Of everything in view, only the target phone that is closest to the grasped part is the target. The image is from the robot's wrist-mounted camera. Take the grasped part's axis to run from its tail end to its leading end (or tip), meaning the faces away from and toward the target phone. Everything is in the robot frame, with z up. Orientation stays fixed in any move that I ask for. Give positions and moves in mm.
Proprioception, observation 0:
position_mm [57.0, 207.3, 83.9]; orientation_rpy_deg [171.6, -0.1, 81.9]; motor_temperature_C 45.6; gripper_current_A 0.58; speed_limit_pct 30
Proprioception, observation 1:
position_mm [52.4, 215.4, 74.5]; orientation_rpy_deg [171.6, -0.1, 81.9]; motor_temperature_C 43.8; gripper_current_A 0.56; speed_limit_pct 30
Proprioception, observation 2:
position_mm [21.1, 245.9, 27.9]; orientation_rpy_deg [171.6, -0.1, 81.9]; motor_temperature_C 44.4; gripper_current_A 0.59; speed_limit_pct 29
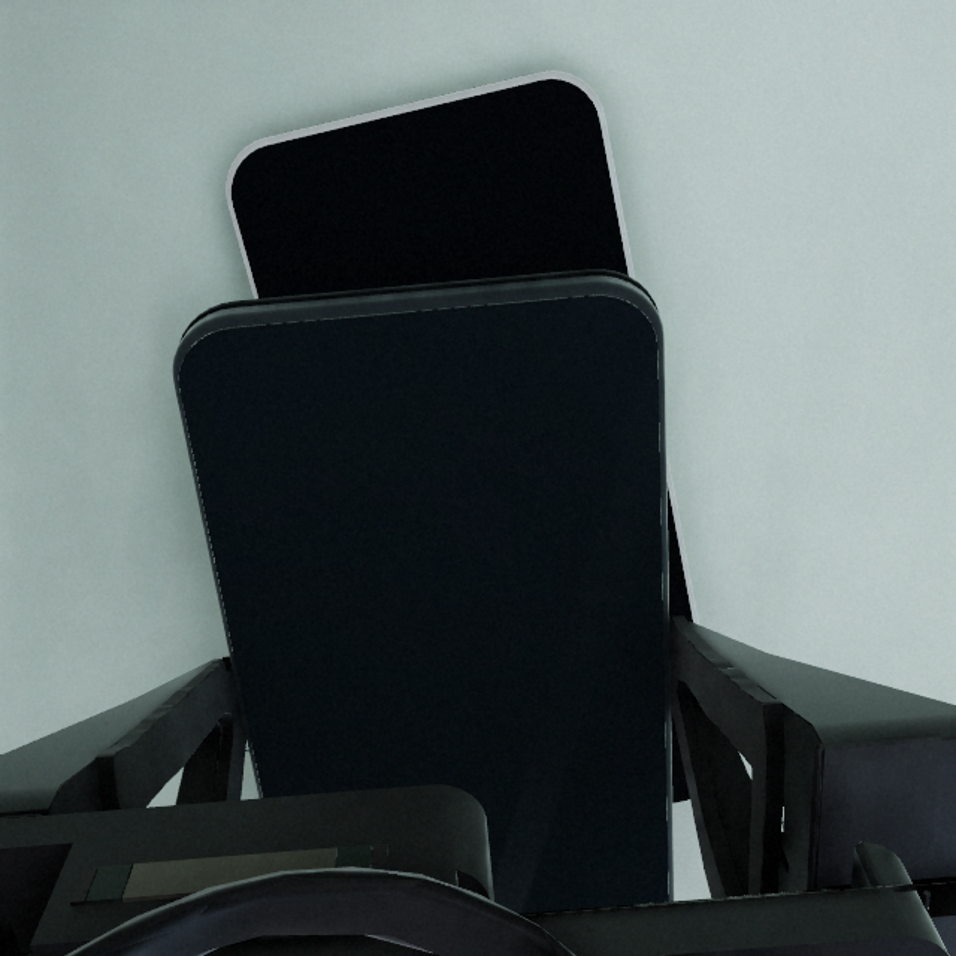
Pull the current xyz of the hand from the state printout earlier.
[21.1, 245.9, 27.9]
